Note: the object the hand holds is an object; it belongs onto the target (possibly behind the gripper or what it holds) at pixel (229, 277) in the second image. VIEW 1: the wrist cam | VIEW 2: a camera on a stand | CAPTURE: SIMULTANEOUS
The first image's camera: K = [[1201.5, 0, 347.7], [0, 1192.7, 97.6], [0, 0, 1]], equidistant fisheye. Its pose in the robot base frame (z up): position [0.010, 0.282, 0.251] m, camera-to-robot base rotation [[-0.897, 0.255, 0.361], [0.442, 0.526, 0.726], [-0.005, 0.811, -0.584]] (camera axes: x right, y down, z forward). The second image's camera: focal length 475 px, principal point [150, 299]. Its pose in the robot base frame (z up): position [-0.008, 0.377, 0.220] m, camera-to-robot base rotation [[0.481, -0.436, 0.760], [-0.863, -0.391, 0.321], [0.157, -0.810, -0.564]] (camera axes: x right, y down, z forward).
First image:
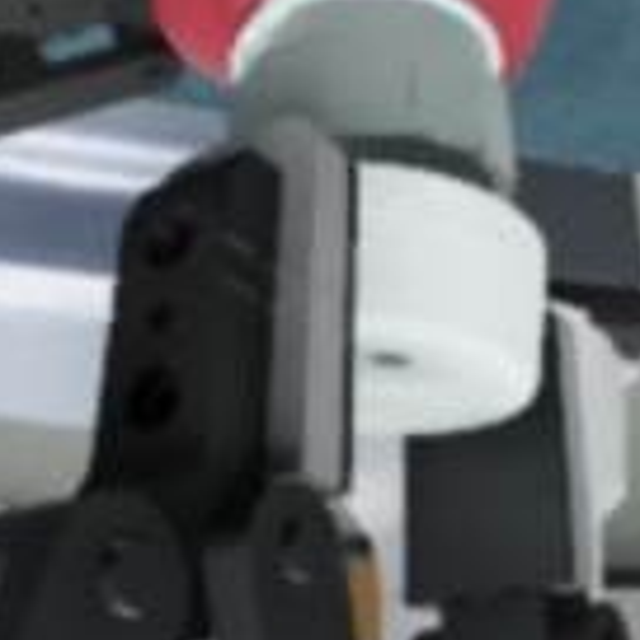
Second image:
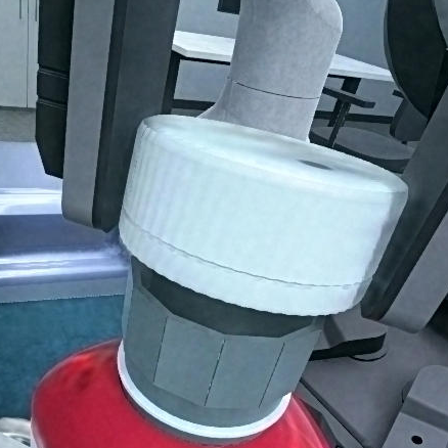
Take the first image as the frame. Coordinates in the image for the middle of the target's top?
[369, 207]

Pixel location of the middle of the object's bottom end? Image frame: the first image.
[370, 243]

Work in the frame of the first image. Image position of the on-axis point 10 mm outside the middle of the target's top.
[369, 281]

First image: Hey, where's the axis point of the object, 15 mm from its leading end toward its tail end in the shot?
[356, 363]

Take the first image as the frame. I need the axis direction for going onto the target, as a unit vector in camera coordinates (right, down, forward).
[0.00, -0.81, 0.58]

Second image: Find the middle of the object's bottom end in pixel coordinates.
[238, 252]

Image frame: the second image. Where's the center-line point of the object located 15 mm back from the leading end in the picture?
[266, 163]

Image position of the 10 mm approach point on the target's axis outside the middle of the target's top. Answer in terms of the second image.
[245, 226]

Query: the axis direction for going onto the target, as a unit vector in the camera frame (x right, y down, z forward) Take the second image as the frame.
[-0.16, 0.81, 0.56]

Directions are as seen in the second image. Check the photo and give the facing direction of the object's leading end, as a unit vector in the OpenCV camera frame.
[-0.20, 0.87, 0.45]

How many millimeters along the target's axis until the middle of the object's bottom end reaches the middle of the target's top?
5.2 mm

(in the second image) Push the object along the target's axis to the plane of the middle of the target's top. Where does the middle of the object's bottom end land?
[230, 278]

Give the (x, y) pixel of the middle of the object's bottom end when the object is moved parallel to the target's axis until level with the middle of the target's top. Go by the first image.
[370, 206]

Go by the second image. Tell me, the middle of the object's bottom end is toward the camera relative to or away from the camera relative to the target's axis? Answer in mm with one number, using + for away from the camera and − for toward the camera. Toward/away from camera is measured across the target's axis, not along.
-0.3

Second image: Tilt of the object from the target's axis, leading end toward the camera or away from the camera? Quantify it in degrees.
Toward, 8 degrees

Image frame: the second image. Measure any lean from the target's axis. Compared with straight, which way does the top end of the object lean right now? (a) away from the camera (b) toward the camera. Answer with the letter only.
a
